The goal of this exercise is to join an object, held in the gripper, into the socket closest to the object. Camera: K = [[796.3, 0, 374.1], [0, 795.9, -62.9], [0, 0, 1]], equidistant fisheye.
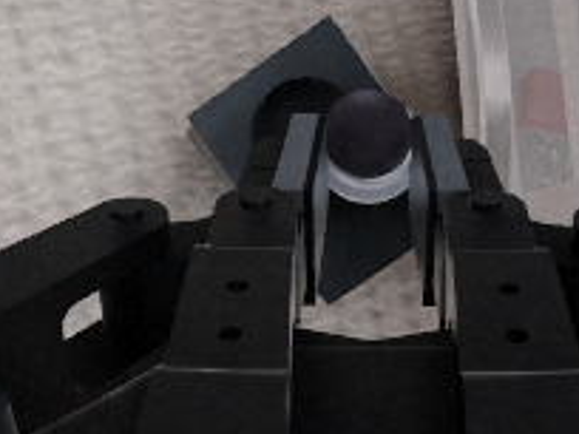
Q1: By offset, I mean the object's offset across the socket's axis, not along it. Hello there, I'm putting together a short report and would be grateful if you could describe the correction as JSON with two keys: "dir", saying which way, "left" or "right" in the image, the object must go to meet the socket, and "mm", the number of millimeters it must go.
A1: {"dir": "left", "mm": 13.7}

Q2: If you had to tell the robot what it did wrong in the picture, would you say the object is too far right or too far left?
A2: I'd say it's too far right.

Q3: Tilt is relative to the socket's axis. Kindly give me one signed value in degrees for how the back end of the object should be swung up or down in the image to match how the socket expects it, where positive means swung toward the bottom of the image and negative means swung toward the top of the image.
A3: +20°

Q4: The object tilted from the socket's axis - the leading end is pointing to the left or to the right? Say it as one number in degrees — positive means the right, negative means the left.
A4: 0

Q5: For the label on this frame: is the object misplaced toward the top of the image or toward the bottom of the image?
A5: Bottom

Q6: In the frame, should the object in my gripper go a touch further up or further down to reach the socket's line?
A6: up
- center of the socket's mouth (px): [307, 134]
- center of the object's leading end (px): [368, 150]
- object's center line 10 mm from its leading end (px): [369, 140]
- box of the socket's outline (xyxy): [250, 77, 364, 190]
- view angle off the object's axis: 11°
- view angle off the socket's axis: 9°
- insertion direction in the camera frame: [-0.02, 0.11, 0.99]
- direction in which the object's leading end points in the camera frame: [-0.02, 0.45, 0.89]
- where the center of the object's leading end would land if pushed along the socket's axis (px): [368, 143]
